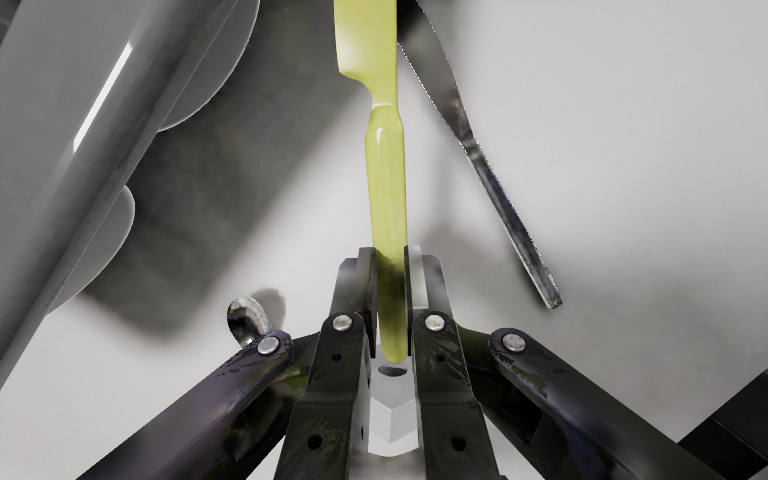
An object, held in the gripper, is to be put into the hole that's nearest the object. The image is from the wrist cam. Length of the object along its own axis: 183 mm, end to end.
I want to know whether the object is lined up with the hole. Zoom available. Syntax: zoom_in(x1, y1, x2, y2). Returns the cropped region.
zoom_in(240, 250, 460, 470)
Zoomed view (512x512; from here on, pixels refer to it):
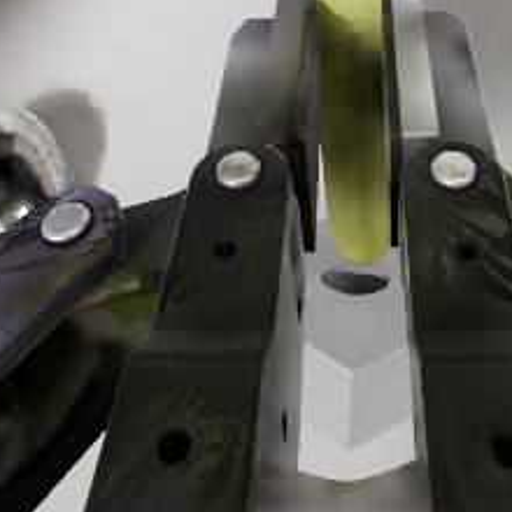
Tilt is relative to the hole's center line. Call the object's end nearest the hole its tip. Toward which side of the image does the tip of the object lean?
Right
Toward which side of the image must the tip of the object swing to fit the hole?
Left
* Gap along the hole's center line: 20.1 mm
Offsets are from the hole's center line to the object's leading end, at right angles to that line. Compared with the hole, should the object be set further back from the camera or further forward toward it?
Further back
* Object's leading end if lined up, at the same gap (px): (359, 215)
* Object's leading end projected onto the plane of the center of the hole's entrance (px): (357, 316)
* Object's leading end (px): (361, 251)
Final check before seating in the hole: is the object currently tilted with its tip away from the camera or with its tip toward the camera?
It is tilted with its tip 5° toward the camera.
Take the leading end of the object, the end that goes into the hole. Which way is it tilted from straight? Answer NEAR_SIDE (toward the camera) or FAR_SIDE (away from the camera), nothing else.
NEAR_SIDE
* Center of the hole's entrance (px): (355, 279)
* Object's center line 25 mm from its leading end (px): (356, 150)
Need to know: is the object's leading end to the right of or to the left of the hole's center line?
Right
